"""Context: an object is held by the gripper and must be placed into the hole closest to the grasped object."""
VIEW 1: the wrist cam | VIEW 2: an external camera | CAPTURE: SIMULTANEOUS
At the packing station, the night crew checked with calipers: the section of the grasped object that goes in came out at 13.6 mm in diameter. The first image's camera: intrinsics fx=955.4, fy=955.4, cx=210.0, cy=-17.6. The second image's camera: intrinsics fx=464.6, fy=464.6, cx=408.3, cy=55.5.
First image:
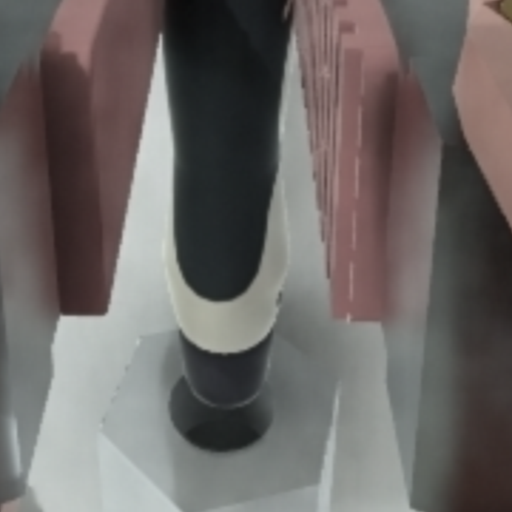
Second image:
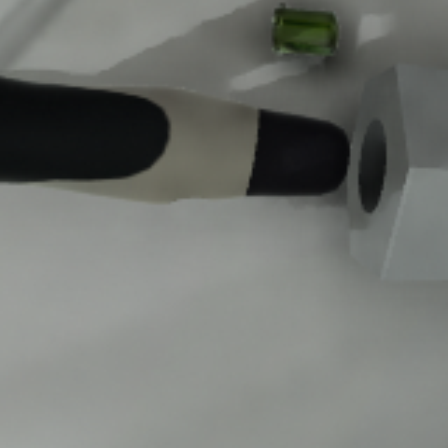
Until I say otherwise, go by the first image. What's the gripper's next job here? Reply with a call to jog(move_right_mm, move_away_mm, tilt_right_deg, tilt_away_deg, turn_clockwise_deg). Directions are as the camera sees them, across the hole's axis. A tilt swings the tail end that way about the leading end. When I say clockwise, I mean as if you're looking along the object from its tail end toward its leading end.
jog(-0.5, 0.5, 0, 3, 0)
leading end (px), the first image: x=225, y=383
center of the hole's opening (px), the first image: x=222, y=404
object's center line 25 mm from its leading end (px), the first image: x=226, y=257
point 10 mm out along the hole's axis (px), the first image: x=222, y=355
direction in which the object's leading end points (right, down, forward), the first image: [0.00, 0.87, 0.49]
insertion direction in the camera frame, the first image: [0.00, 0.90, 0.44]
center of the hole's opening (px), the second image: x=371, y=165
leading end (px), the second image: x=344, y=159
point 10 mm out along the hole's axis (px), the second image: x=312, y=161
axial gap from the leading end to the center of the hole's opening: 4.8 mm
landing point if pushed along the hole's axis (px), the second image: x=372, y=161
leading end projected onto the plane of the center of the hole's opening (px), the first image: x=225, y=406
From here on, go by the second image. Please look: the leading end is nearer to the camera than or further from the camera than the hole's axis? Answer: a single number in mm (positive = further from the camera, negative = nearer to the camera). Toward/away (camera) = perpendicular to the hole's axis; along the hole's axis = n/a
-0.3
